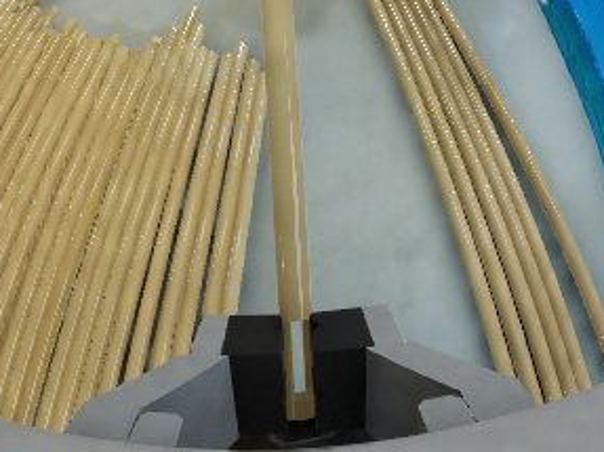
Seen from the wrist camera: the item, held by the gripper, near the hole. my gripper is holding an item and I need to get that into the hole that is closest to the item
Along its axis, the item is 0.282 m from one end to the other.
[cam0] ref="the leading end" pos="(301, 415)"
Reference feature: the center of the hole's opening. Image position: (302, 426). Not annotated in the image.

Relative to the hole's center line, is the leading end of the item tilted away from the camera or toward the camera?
toward
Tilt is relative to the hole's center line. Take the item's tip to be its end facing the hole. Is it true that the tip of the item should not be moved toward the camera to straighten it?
Yes
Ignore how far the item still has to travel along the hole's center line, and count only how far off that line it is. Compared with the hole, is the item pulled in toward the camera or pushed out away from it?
Pulled in
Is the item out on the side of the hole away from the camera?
No
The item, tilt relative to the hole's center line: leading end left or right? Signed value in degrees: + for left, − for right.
4.8
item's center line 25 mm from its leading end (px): (294, 301)
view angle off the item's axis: 59.1 degrees
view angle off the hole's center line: 54.2 degrees
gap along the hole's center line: 0.004 m
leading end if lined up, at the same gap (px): (300, 410)
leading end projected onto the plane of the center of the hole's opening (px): (303, 431)
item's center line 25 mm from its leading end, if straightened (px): (283, 305)
